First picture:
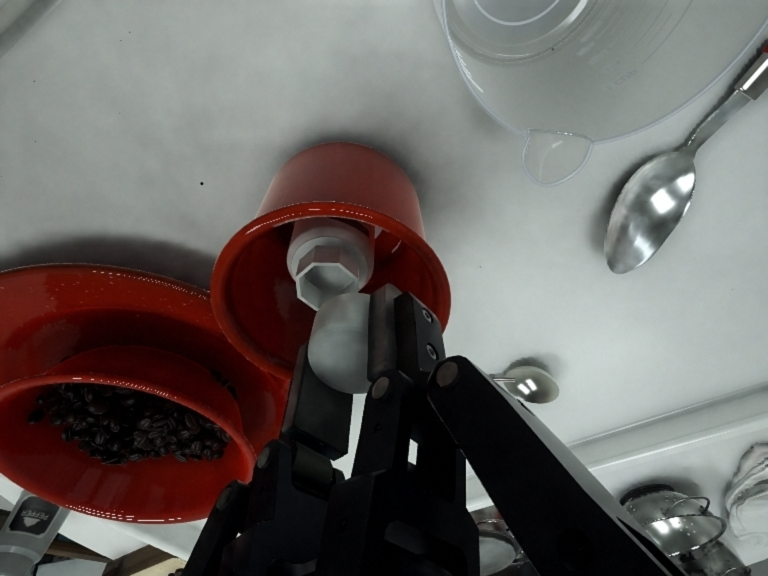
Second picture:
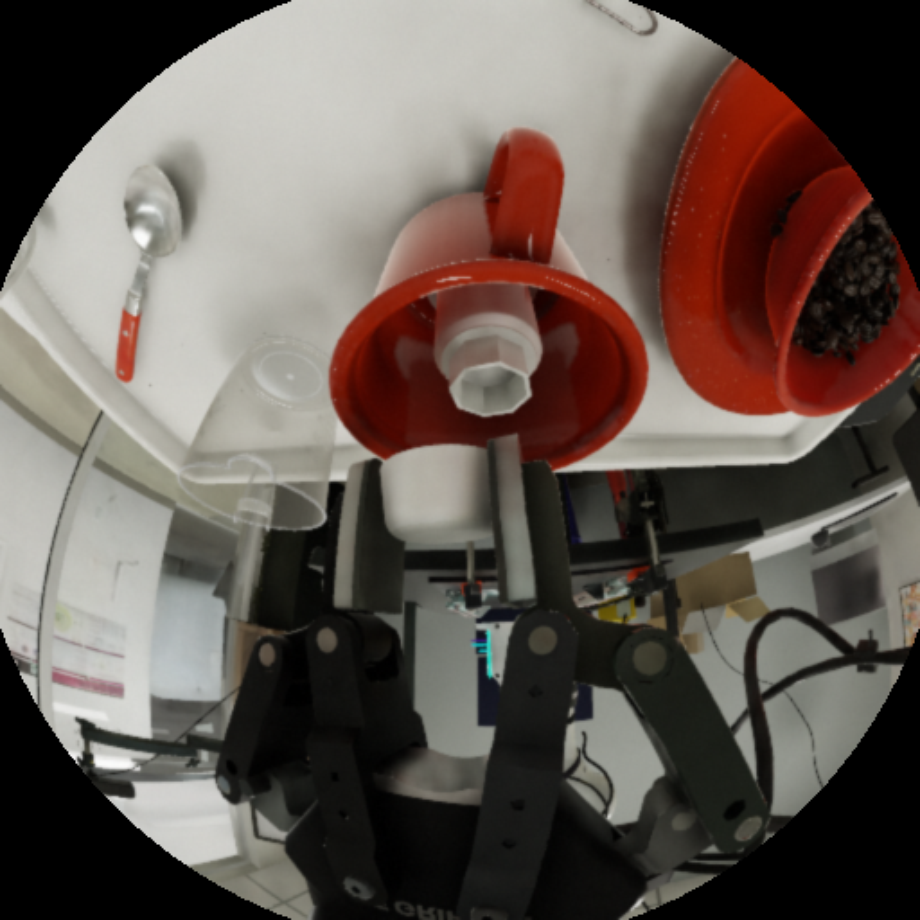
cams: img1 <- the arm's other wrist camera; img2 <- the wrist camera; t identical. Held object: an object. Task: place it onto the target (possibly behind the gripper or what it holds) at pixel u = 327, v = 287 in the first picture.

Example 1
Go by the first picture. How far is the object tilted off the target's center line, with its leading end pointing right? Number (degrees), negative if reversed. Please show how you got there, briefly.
Leading end at (359, 331)
10 mm back along its center line: (355, 351)
If it were straight, that would be at (358, 353)
The difference has a component of 4.0 px left
At about 3.09 px/mm, that's 4.0 / 3.09 = 1.3 mm
Its back end leans asin(1.3 / 10) = 7° that way, so its leading end points right
=> 7
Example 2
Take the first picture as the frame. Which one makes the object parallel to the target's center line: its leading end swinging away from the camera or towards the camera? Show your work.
If it were straight, the object would be seen about 44° from end-on
It's seen about 40° from end-on
Its back end leans 44 - 40 = 4° towards the camera, so its leading end points away from the camera
=> Towards
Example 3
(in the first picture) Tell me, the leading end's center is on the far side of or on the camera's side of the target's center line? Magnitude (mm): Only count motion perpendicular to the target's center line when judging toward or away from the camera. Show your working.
The first picture: leading end at (359, 331), target at (327, 287)
The second picture: leading end at (442, 470), target at (490, 391)
Let g be the gap along the axis, d the offset away from the first picture's camera, and s the offset to the right in the first picture
s ≈ 13.2 mm
In the first picture it looks 13.4 mm out along the axis: 0.62 g + 0.78 d - 0.05 s = 13.4
In the second picture it looks 19.2 mm out along the axis: 0.76 g - 0.49 d - 0.43 s = 19.2
Solving: g = 29.3 mm, d = -5.3 mm
=> 5.3 mm to the camera's side
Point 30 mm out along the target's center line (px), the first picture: (320, 341)
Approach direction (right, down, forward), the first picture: [-0.02, -0.61, 0.79]
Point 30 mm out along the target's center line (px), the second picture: (495, 478)
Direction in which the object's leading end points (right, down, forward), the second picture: [-0.07, -0.93, 0.37]
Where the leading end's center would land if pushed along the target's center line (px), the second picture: (445, 385)
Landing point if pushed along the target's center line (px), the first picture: (361, 280)
